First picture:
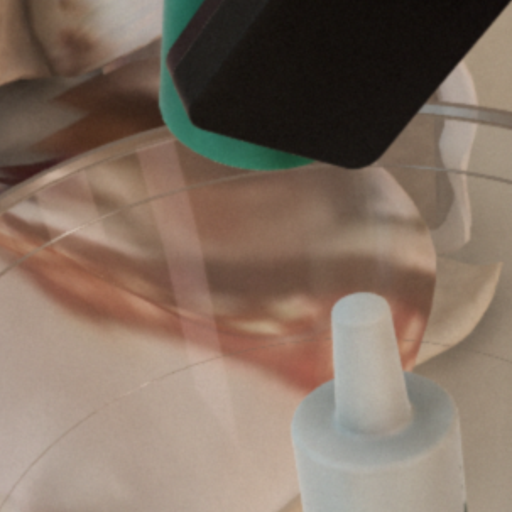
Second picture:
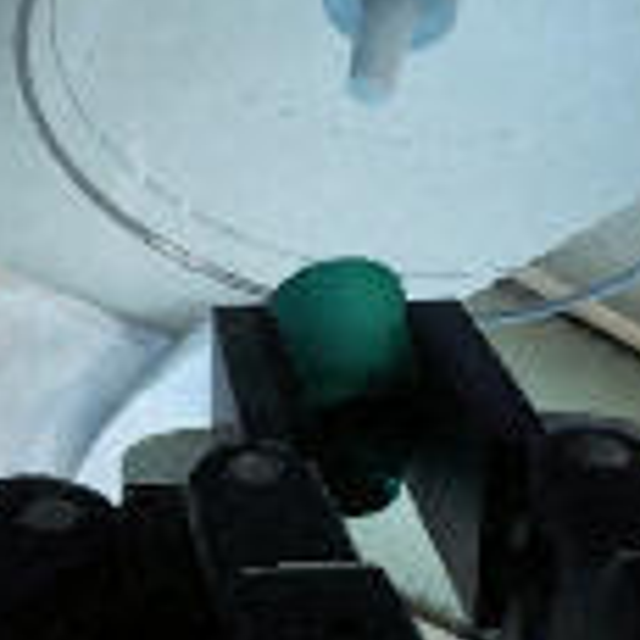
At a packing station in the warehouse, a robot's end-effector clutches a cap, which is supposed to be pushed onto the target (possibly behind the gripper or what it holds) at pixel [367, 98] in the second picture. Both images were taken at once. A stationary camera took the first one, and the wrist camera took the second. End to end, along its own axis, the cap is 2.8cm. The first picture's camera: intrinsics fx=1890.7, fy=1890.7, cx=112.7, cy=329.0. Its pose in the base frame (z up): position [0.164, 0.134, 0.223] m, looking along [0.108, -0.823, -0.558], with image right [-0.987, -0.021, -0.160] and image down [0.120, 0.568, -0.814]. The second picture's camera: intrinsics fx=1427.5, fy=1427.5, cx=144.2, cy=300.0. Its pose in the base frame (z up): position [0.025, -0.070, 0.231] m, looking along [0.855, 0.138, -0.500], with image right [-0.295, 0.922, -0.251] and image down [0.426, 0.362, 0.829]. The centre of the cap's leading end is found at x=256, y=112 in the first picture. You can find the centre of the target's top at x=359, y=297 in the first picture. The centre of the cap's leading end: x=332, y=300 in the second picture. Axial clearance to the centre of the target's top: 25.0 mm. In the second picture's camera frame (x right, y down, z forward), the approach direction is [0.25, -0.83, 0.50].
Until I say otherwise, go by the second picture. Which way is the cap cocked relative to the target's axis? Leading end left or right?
Left

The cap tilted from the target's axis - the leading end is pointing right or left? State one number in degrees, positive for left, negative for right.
+15

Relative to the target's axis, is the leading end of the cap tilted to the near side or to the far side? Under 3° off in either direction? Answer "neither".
Far side

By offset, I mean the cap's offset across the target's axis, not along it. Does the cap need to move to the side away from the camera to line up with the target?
No

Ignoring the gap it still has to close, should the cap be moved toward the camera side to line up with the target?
Yes

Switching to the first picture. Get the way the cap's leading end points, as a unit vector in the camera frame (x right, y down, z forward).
[-0.05, 0.68, 0.73]

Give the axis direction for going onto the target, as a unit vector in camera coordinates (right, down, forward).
[0.16, 0.81, 0.56]

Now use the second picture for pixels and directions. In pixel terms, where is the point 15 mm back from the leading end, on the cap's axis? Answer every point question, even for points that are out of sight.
x=345, y=402

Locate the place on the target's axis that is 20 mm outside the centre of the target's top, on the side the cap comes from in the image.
x=338, y=226

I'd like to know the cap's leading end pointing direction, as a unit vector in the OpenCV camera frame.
[-0.01, -0.78, 0.62]

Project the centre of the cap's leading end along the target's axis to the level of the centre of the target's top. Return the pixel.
x=368, y=142

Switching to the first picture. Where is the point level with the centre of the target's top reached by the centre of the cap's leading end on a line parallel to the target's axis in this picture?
x=285, y=328
